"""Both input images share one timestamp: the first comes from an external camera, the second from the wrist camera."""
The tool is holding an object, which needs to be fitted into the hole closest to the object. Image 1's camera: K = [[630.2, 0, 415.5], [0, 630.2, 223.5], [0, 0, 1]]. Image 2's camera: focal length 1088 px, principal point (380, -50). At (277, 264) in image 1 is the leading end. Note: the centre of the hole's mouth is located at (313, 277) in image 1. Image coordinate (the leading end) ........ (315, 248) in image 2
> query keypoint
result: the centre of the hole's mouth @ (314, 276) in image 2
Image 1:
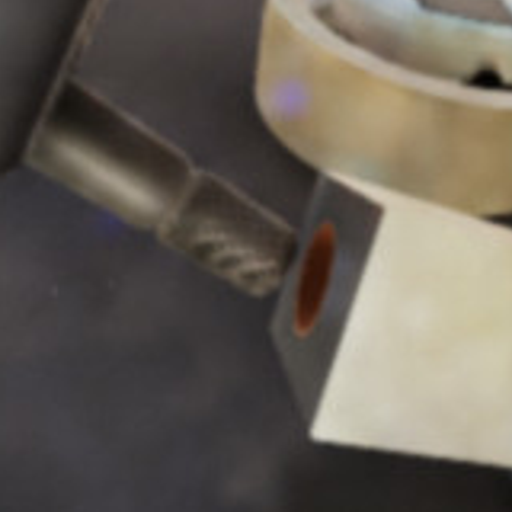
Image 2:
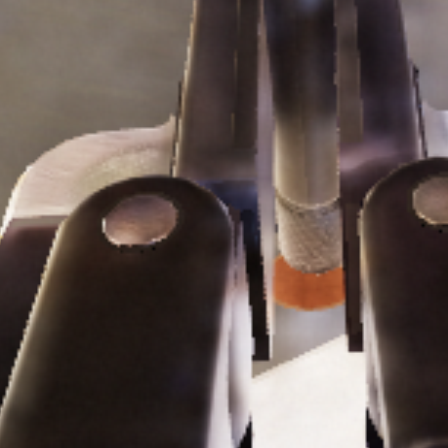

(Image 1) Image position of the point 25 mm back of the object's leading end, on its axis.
(78, 137)

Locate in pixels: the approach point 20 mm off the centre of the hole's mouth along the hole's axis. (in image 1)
(139, 234)

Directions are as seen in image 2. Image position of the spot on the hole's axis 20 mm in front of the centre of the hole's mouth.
(304, 144)

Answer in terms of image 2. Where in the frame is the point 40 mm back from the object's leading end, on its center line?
(302, 36)

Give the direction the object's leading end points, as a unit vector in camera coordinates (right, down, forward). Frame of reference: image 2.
[-0.01, 0.74, 0.67]

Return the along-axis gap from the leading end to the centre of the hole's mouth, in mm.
4.6 mm

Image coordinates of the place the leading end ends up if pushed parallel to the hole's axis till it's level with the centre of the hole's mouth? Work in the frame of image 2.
(317, 277)

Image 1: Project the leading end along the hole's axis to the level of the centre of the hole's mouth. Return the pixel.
(314, 273)

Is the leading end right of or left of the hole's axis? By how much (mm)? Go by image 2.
Right, 0.4 mm

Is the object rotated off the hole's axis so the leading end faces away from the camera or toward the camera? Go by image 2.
Away

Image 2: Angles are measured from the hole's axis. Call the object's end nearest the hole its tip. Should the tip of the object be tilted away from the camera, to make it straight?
No

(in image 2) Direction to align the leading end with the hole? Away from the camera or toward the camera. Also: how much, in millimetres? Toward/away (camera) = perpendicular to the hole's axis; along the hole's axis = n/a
Away, 0.3 mm
